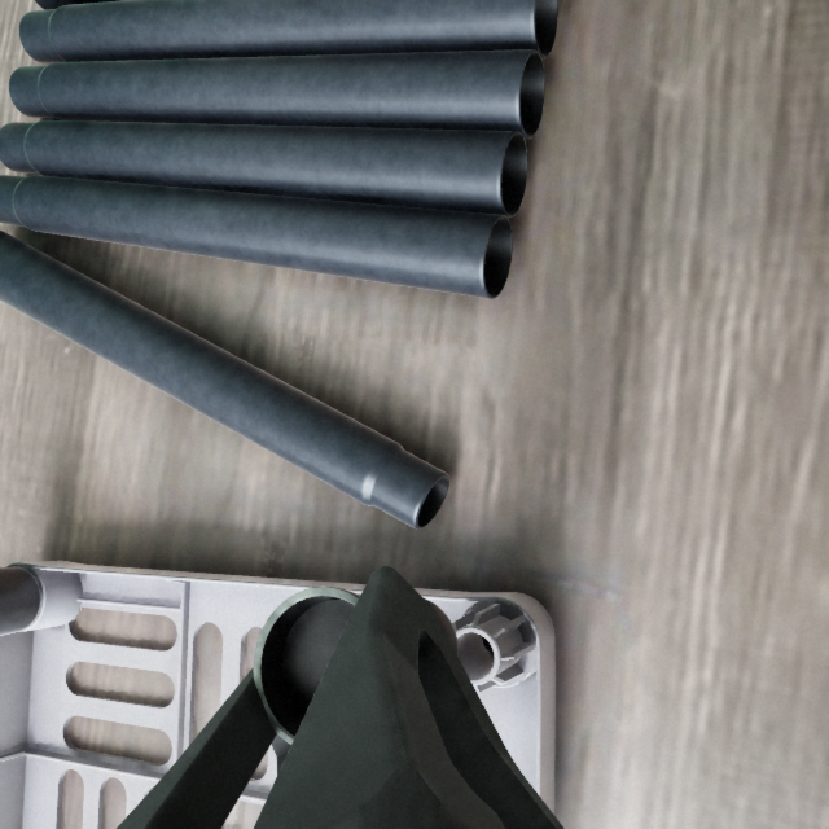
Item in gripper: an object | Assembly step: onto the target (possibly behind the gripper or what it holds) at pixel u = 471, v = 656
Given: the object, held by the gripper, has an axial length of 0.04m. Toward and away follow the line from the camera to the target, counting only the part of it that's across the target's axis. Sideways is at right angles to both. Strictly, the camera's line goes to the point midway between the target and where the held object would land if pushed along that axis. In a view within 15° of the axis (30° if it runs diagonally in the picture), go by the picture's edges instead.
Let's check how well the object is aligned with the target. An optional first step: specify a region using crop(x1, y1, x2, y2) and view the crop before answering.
crop(290, 490, 580, 780)
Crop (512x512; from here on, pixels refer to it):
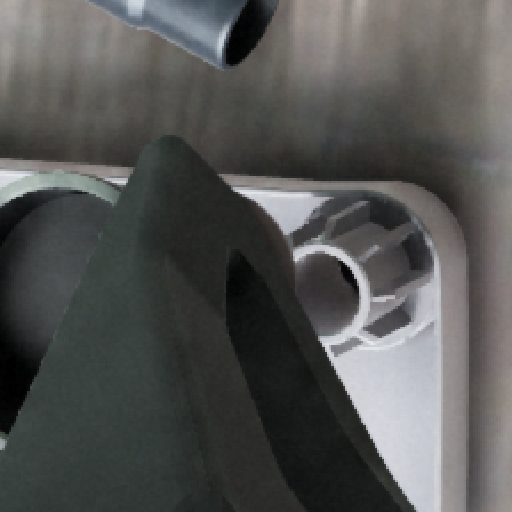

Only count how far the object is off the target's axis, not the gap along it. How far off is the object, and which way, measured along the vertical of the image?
7.8 mm toward the top

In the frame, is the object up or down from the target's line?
It's up from the line in the frame.
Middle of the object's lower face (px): [214, 280]
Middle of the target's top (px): [320, 294]
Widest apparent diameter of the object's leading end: 192 px
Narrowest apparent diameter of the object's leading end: 169 px
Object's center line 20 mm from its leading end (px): [143, 296]
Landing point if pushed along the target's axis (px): [294, 242]
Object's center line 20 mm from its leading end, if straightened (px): [144, 313]
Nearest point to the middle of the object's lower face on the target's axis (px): [243, 340]
